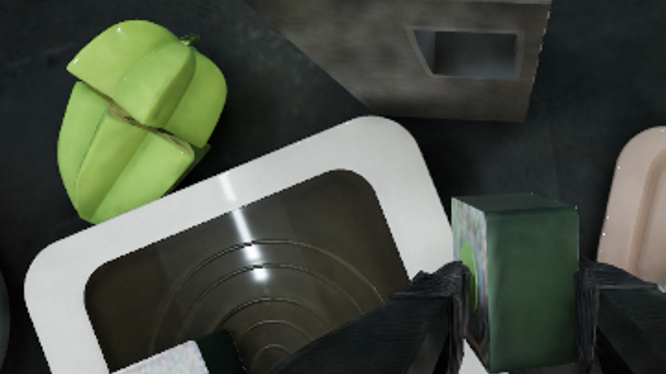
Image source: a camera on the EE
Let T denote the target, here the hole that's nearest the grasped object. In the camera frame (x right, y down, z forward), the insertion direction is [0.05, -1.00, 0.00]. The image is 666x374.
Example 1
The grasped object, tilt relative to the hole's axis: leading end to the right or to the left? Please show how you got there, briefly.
Leading end at (508, 200)
30 mm back along its center line: (511, 316)
If it were straight, that would be at (501, 320)
The difference has a component of 9.8 px to the right
At about 3.94 px/mm, that's 9.8 / 3.94 = 2.5 mm
Its rear end leans asin(2.5 / 30) = 5° that way, so its leading end points to the left
Answer: left

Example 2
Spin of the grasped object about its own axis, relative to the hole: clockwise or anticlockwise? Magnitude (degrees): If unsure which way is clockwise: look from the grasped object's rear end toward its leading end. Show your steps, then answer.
Across its leading end, its midline runs from (466, 203) to (548, 198)
Matched to the hole, that would run from (465, 202) to (551, 199)
So it's rolled about 16° clockwise
Answer: clockwise, 16°

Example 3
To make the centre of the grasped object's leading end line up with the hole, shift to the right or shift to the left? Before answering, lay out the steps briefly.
Leading end at (508, 200), hole at (469, 57)
Gap along the axis ≈ 35.4 mm
Pushed straight in, it lands at (515, 59)
Its miss has a component of 46.3 px to the right
Scale that way ≈ 3.99 px/mm
Offset = 46.3 / 3.99 = 11.6 mm
Answer: left

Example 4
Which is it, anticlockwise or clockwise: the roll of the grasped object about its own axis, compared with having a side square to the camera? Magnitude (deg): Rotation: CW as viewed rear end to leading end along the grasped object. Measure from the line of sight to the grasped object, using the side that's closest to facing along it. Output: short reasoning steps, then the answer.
Across its leading end, its midline runs from (466, 203) to (548, 198)
Square to the camera, that would run from (465, 202) to (551, 199)
So it's rolled about 17° clockwise
Answer: clockwise, 17°

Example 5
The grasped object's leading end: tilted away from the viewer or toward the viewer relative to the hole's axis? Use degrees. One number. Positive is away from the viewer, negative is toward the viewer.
-9

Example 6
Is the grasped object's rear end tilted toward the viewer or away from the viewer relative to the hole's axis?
away

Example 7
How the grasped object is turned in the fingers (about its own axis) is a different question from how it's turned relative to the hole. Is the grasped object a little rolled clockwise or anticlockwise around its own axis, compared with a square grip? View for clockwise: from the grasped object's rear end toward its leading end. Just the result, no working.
clockwise

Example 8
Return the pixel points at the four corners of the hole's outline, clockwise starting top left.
(410, 29), (518, 34), (514, 78), (431, 74)

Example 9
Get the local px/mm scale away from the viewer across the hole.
1.1

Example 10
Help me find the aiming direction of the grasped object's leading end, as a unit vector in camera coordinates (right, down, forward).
[-0.03, -0.99, -0.15]
